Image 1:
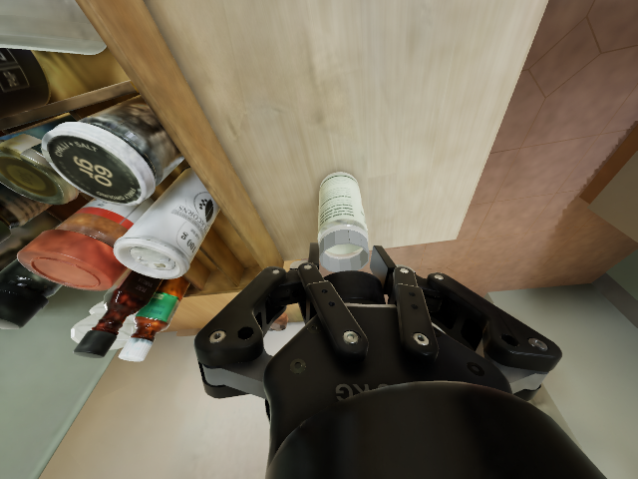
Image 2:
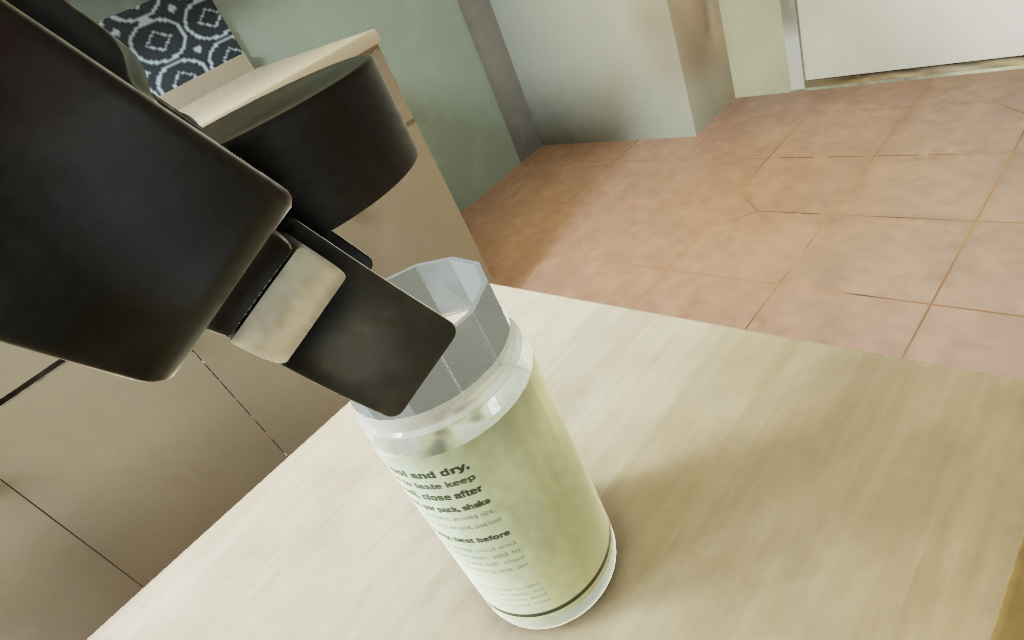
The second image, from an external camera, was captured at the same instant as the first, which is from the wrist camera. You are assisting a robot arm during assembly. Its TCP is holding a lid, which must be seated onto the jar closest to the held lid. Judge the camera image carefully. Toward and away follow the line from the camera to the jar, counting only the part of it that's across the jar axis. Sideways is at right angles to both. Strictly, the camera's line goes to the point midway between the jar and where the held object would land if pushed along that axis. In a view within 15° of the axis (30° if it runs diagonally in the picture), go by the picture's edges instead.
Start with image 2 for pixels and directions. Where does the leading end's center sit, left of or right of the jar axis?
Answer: left
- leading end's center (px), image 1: [347, 289]
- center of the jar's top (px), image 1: [344, 259]
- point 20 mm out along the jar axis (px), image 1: [346, 279]
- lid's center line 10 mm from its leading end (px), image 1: [348, 302]
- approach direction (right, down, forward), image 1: [0.01, -0.73, 0.68]
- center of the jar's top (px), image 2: [402, 309]
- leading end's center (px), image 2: [311, 204]
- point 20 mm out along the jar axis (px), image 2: [359, 238]
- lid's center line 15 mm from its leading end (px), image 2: [268, 136]
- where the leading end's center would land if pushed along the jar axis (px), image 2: [384, 323]
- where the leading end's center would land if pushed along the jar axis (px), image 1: [344, 255]
